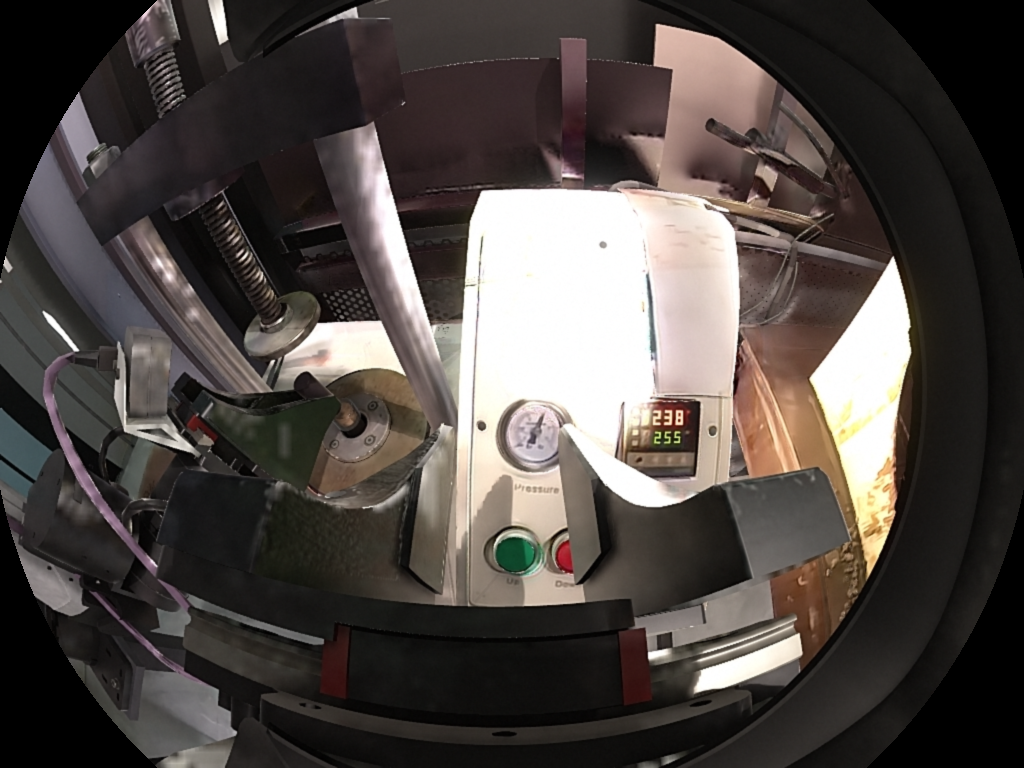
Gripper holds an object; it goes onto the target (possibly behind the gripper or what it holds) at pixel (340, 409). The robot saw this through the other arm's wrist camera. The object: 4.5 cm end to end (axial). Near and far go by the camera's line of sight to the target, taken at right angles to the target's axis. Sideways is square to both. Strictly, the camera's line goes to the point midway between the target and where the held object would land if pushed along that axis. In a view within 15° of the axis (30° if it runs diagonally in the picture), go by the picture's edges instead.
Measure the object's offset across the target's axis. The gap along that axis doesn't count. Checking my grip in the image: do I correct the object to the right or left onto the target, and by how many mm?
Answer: Right, 4.7 mm
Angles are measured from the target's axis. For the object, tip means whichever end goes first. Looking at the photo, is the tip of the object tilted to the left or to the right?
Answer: To the right.
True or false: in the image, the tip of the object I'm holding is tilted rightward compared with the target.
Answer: True
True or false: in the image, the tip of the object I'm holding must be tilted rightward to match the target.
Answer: False
